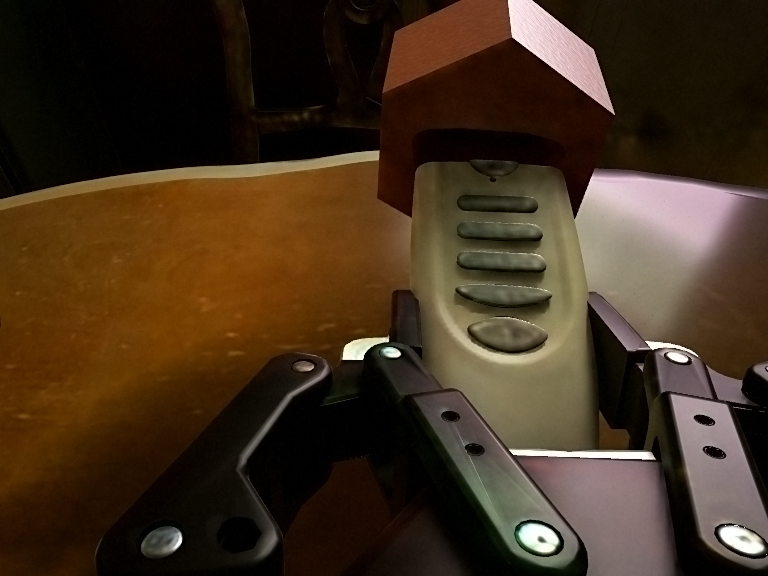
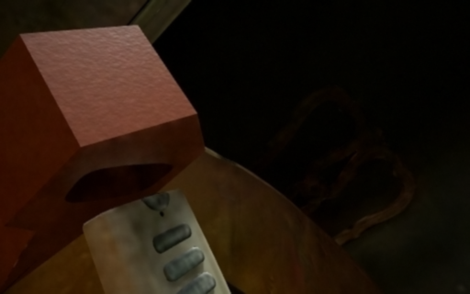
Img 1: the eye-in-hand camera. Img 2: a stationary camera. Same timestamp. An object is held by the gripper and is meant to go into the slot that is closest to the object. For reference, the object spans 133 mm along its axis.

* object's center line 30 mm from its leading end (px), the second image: [164, 274]
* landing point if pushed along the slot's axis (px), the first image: [485, 163]
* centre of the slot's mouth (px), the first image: [485, 161]
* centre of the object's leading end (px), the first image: [486, 180]
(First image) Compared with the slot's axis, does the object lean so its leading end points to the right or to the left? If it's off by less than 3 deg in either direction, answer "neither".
neither
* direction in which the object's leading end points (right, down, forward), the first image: [0.03, -0.86, 0.51]
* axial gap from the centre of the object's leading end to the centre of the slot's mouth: 9.8 mm
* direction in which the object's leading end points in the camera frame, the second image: [-0.42, -0.90, 0.12]
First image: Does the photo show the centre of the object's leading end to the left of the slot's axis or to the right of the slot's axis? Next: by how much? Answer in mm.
left, 0.1 mm
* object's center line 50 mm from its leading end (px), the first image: [496, 312]
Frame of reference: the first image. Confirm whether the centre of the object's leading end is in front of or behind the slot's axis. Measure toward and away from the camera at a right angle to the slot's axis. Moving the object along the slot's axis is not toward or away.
behind
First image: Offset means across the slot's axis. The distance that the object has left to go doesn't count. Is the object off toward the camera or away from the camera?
away from the camera
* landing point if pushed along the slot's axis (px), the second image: [123, 183]
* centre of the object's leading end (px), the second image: [134, 203]
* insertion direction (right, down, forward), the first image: [0.10, -0.73, 0.67]
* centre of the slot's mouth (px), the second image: [124, 181]
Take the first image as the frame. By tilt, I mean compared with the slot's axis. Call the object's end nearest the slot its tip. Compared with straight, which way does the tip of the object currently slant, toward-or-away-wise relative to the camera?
Toward the camera
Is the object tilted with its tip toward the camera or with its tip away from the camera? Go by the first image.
It's tilted 12° with its tip toward the camera.
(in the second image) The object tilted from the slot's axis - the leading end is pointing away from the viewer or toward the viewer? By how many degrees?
toward, 11 deg
